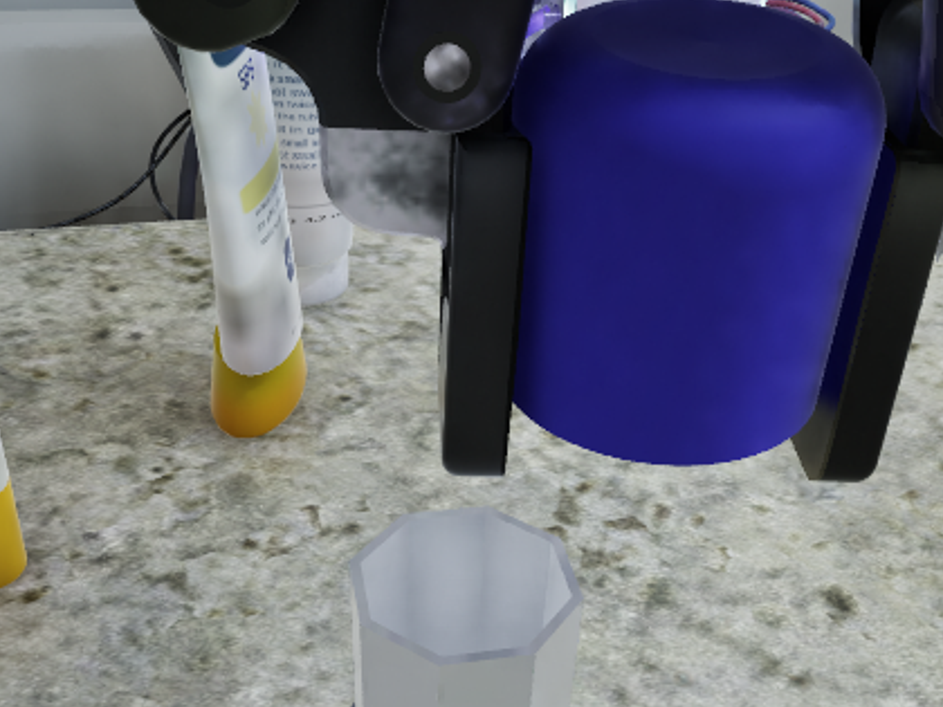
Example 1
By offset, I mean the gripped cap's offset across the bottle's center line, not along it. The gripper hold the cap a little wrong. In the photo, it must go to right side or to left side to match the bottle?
Left side
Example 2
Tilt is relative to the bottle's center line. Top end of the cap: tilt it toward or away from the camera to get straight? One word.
away
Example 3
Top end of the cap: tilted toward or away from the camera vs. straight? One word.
toward
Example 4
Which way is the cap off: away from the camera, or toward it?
away
